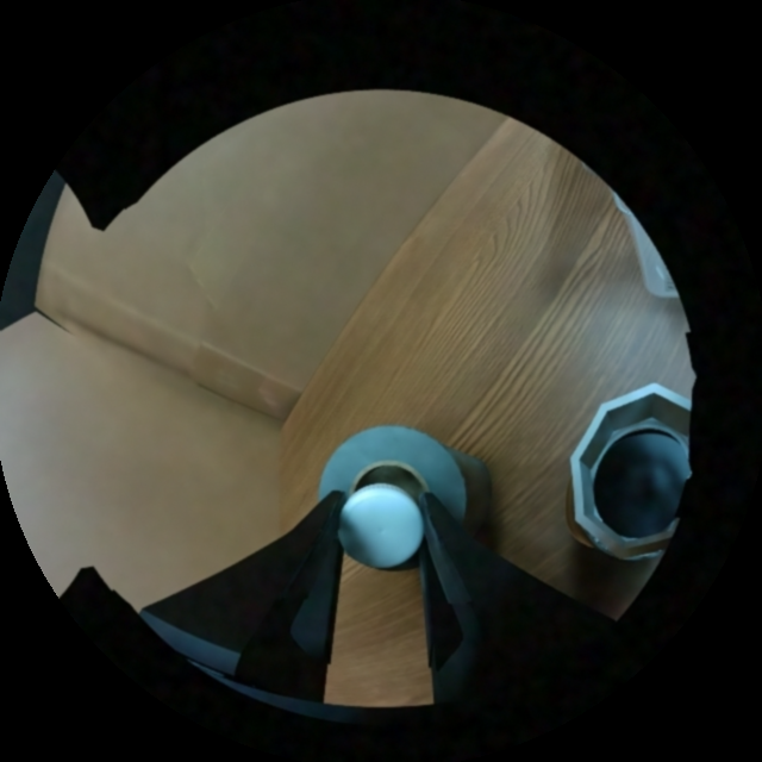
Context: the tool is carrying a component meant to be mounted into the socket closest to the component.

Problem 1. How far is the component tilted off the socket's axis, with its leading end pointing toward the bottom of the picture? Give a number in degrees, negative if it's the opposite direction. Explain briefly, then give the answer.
Leading end at (381, 521)
10 mm back along its center line: (381, 526)
If it were straight, that would be at (374, 527)
The difference has a component of 0.4 px toward the top of the picture
At about 2.63 px/mm, that's 0.4 / 2.63 = 0.2 mm
Its tail end leans asin(0.2 / 10) = 1° that way, so its leading end points toward the bottom of the picture
Answer: 1

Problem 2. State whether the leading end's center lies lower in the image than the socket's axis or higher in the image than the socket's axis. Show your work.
Leading end at (381, 521), socket at (388, 501)
Gap along the axis ≈ 10.8 mm
Pushed straight in, it lands at (387, 516)
Its miss has a component of 14.9 px toward the bottom of the picture
Scale that way ≈ 2.23 px/mm
Offset = 14.9 / 2.23 = 6.7 mm
Answer: lower

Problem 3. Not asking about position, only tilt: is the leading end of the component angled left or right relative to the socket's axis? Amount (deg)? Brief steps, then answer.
Leading end at (381, 521)
10 mm back along its center line: (381, 526)
If it were straight, that would be at (374, 527)
The difference has a component of 6.5 px right
At about 2.76 px/mm, that's 6.5 / 2.76 = 2.4 mm
Its tail end leans asin(2.4 / 10) = 14° that way, so its leading end points left
Answer: 14° left

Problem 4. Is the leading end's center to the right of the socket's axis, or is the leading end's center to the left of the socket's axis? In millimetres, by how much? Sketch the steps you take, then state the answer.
Leading end at (381, 521), socket at (388, 501)
Gap along the axis ≈ 10.8 mm
Pushed straight in, it lands at (387, 516)
Its miss has a component of 1.2 px left
Scale that way ≈ 2.3 px/mm
Offset = 1.2 / 2.3 = 0.5 mm
Answer: 0.5 mm left

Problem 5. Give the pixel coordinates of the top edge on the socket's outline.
(388, 465)

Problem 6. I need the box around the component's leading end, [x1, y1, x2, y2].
[342, 483, 420, 556]

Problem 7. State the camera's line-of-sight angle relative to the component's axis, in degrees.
12

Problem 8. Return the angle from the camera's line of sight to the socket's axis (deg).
15

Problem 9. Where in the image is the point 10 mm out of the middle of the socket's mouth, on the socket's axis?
(382, 504)

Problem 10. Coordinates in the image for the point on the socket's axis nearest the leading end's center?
(382, 505)
